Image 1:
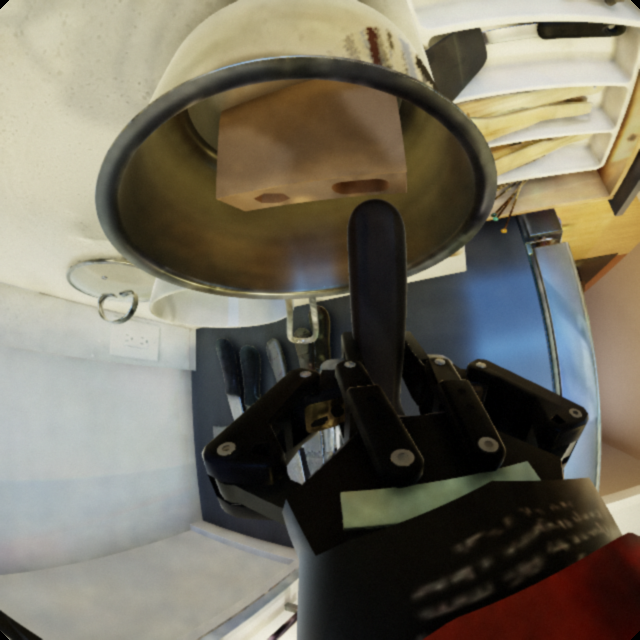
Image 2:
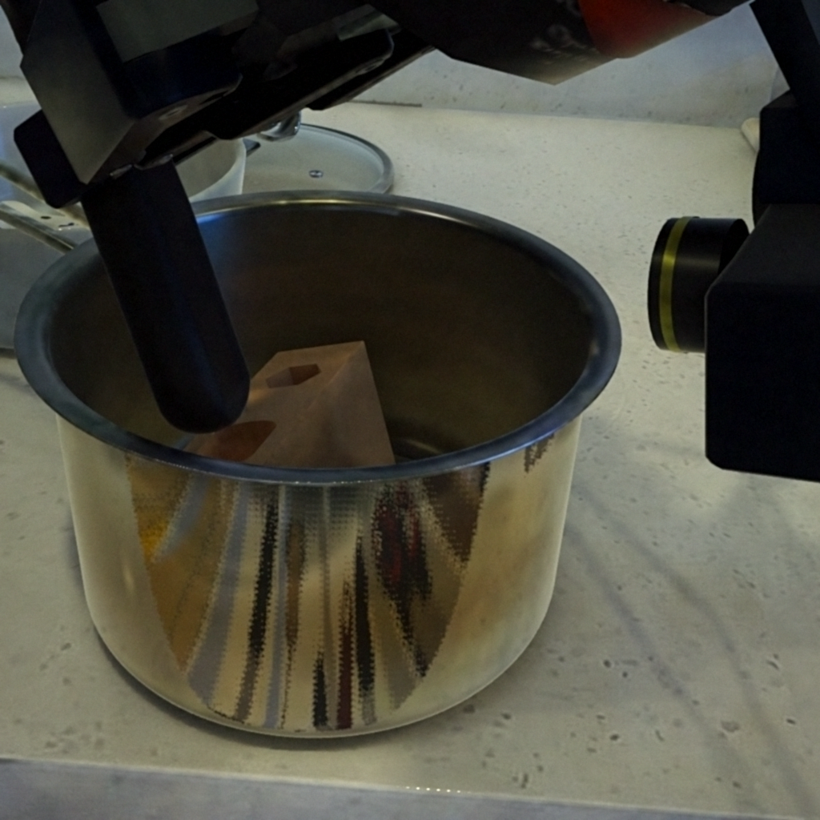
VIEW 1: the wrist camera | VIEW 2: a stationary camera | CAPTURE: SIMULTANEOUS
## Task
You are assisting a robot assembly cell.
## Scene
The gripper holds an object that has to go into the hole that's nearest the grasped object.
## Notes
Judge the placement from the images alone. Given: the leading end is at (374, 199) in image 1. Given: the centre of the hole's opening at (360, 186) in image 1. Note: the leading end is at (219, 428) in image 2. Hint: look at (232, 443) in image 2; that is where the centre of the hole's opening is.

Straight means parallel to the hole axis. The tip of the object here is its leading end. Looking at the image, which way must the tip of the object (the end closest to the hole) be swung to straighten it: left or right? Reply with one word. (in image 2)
left
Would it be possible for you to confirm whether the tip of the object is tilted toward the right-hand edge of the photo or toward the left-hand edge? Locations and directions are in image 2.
It is tilted toward the right-hand edge.
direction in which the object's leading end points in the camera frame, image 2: [0.29, 0.90, 0.34]
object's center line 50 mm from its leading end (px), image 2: (154, 261)
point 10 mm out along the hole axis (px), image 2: (222, 412)
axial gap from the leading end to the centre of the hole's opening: 8.1 mm
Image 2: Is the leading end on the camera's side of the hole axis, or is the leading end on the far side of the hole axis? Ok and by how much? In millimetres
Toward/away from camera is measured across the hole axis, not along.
camera's side, 6.6 mm
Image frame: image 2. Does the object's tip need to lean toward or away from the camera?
It needs to lean away from the camera.
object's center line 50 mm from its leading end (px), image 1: (378, 295)
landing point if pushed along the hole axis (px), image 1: (373, 184)
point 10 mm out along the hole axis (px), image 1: (362, 204)
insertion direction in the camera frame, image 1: [-0.04, -0.99, -0.10]
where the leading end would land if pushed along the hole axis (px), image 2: (227, 453)
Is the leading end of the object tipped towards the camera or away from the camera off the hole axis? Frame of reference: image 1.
towards
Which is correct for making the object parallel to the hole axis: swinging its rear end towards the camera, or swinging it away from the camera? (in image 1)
towards
